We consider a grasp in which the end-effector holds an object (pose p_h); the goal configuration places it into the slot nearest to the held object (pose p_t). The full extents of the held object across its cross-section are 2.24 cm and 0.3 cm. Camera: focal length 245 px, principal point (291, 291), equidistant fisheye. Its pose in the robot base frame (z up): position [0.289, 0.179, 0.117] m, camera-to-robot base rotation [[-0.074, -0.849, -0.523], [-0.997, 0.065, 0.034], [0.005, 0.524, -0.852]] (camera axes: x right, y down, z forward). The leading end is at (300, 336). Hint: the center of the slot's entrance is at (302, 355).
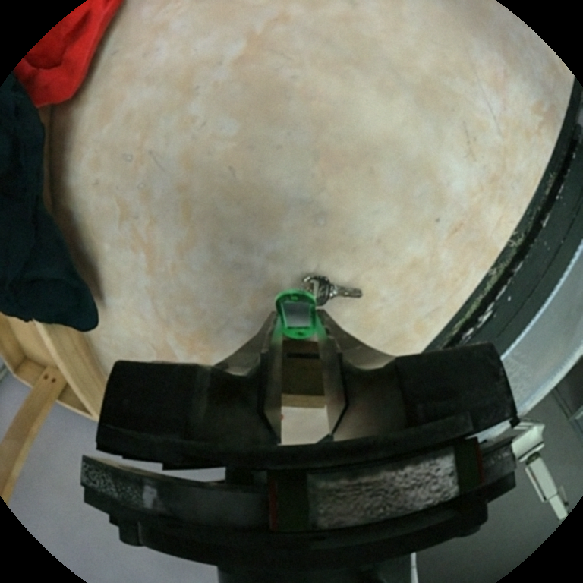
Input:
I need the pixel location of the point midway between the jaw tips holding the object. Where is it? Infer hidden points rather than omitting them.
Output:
(297, 308)
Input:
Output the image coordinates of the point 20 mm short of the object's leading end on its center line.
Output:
(297, 321)
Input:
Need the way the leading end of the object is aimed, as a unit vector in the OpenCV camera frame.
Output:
[0.10, 0.63, 0.77]
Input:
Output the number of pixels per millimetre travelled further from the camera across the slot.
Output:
1.3
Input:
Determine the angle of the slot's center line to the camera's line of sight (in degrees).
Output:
25
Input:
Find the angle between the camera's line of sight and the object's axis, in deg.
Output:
28
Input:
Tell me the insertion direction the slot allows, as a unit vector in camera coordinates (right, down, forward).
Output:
[0.07, 0.64, 0.77]
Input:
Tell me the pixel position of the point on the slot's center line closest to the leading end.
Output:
(302, 348)
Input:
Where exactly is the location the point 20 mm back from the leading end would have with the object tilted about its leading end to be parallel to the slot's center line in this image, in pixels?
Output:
(298, 320)
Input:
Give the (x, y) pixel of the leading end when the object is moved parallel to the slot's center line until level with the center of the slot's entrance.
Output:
(300, 344)
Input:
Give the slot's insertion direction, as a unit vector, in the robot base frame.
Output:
[-0.95, 0.00, -0.32]
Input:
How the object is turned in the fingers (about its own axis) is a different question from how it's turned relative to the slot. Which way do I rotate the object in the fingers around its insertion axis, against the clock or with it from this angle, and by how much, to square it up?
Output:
Against the clock, 5°
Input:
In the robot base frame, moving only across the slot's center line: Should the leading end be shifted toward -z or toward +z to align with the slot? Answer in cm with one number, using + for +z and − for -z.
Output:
0.82
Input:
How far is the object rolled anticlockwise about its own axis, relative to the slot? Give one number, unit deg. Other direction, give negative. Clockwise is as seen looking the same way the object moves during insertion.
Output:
2
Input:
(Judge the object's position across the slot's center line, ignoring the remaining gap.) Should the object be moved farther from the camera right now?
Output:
No
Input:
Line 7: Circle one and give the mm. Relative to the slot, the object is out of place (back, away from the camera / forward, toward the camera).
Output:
Back, away from the camera, 8.7 mm
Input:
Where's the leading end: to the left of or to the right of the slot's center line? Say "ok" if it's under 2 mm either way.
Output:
ok
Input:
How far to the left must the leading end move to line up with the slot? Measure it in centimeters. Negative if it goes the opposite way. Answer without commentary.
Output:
-0.09
